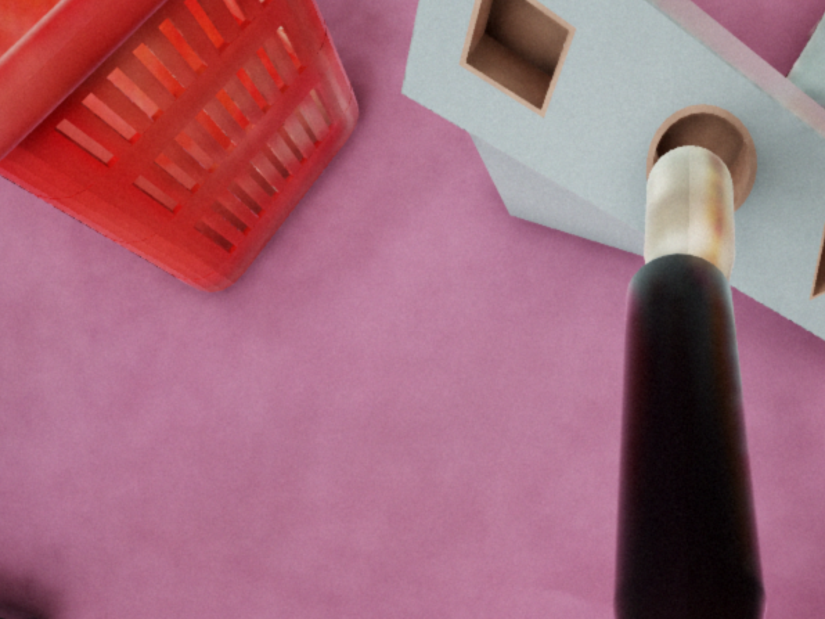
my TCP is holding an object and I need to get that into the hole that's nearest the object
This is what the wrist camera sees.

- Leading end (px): [689, 190]
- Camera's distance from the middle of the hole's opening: 20.1 cm
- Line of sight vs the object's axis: 25.4°
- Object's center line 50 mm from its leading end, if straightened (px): [693, 294]
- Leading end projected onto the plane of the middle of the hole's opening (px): [688, 164]
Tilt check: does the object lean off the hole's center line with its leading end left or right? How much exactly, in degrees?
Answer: Left, 0.4°
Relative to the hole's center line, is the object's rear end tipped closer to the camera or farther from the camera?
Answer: Farther
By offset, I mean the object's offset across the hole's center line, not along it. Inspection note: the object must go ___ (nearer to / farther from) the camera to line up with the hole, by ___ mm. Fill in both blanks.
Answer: Farther from, 2 mm
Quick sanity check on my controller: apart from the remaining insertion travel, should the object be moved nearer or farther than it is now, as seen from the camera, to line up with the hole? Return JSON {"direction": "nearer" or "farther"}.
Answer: {"direction": "farther"}
